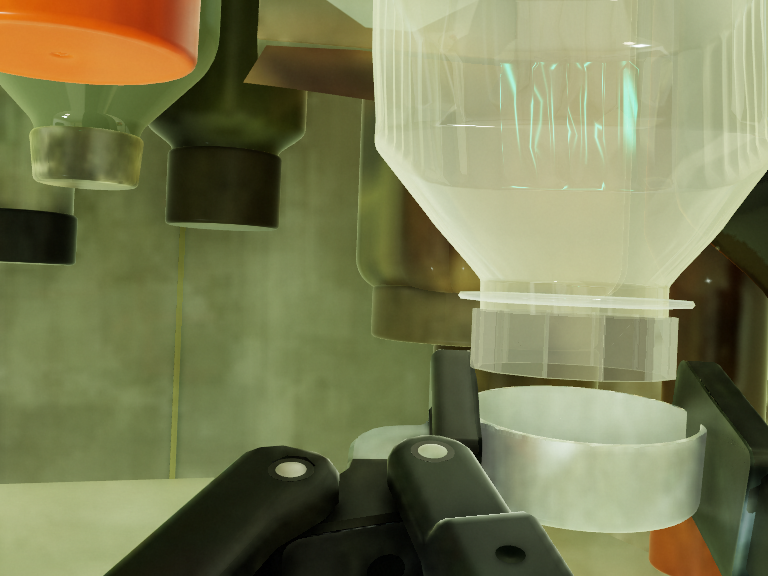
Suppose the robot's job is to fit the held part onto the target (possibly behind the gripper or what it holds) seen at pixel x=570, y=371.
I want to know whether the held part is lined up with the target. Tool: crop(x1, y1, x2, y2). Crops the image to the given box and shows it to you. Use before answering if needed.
crop(328, 136, 768, 576)
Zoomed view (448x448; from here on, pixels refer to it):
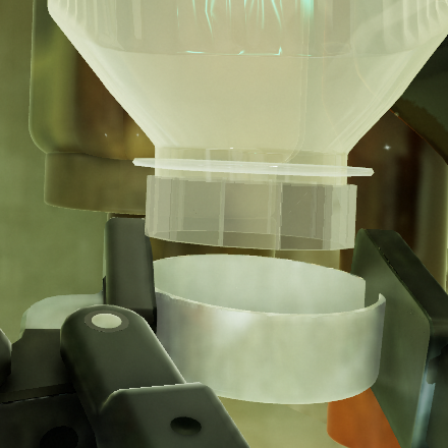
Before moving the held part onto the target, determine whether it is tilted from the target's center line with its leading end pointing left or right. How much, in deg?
1° right
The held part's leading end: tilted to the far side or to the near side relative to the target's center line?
near side
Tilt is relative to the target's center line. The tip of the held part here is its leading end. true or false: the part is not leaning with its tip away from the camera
true
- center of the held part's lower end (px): (258, 280)
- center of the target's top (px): (246, 239)
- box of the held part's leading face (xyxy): [136, 253, 386, 315]
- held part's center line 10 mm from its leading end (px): (254, 339)
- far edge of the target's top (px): (247, 232)
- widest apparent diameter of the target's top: 209 px
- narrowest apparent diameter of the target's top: 16 px
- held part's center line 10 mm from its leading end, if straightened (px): (255, 340)
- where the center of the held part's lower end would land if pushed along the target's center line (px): (260, 241)
